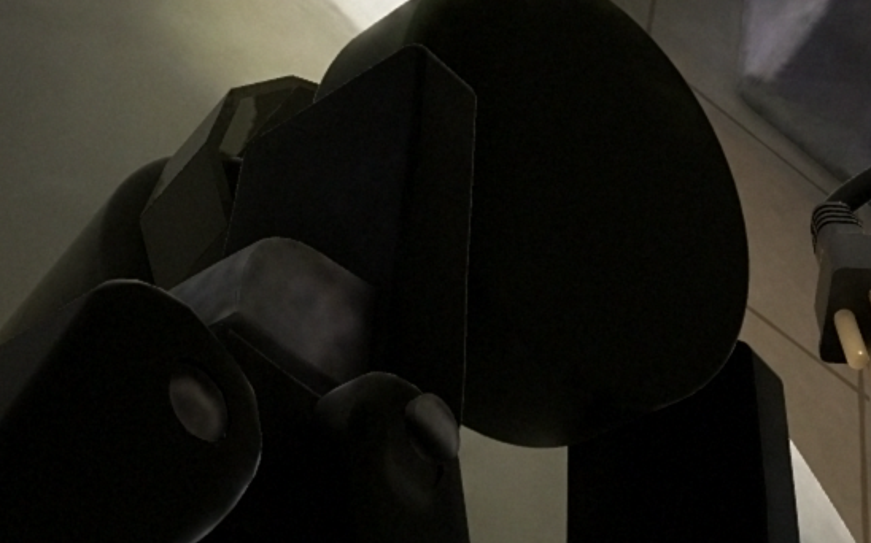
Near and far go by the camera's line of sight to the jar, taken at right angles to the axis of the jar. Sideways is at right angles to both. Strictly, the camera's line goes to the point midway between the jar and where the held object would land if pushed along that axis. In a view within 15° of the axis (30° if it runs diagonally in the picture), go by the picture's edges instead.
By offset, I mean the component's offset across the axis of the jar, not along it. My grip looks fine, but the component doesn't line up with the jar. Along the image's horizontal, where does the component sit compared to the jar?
To the right of it.
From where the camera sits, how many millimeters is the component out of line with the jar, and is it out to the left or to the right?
7.7 mm, to the right
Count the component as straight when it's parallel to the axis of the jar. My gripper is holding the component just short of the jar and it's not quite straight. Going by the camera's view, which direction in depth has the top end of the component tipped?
Toward the camera
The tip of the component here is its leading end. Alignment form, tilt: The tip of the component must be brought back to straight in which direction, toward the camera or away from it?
The tip must be brought back 12° toward the camera.
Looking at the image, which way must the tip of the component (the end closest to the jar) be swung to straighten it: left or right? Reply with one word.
right
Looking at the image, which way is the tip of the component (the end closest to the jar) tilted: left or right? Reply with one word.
left
